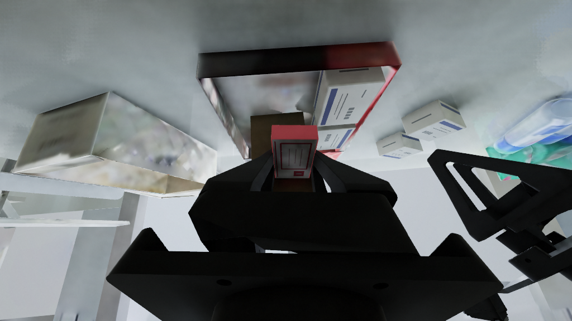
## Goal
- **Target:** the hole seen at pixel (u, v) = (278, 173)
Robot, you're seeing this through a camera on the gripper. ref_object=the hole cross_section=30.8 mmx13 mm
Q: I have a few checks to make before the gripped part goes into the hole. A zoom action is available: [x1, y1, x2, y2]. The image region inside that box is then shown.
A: [230, 90, 360, 220]
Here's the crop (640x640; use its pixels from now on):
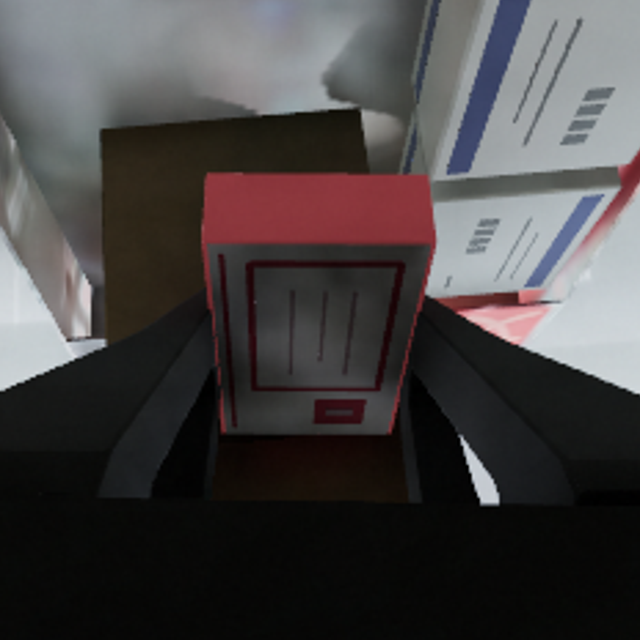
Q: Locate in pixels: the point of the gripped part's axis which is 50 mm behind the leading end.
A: (317, 221)
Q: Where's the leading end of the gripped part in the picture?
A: (305, 404)
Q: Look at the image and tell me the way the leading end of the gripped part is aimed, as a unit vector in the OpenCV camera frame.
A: [0.00, 0.55, 0.84]
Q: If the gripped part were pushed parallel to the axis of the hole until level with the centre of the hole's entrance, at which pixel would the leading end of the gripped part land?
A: (305, 411)
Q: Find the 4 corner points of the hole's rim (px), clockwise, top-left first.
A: (154, 383), (317, 368), (324, 435), (157, 450)
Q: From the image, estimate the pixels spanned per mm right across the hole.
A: 5.4
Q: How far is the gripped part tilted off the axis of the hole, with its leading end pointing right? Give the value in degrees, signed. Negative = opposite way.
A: -1
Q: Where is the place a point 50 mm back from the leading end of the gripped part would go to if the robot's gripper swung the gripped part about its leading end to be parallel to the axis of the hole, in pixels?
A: (310, 302)
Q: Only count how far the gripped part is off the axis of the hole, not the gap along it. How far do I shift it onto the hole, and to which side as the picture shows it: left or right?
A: 12 mm to the left
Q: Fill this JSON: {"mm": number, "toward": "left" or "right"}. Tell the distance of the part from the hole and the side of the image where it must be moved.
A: {"mm": 12, "toward": "left"}
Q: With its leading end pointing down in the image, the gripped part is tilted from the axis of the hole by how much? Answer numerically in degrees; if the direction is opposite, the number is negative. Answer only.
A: 14
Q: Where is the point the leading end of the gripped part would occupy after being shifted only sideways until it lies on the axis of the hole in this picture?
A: (237, 402)
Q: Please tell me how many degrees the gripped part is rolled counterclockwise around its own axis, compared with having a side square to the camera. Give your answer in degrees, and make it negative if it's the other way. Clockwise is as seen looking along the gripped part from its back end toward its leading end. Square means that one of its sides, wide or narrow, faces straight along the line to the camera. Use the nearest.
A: 4
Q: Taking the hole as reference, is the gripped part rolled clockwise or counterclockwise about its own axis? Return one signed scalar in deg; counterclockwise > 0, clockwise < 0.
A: -5
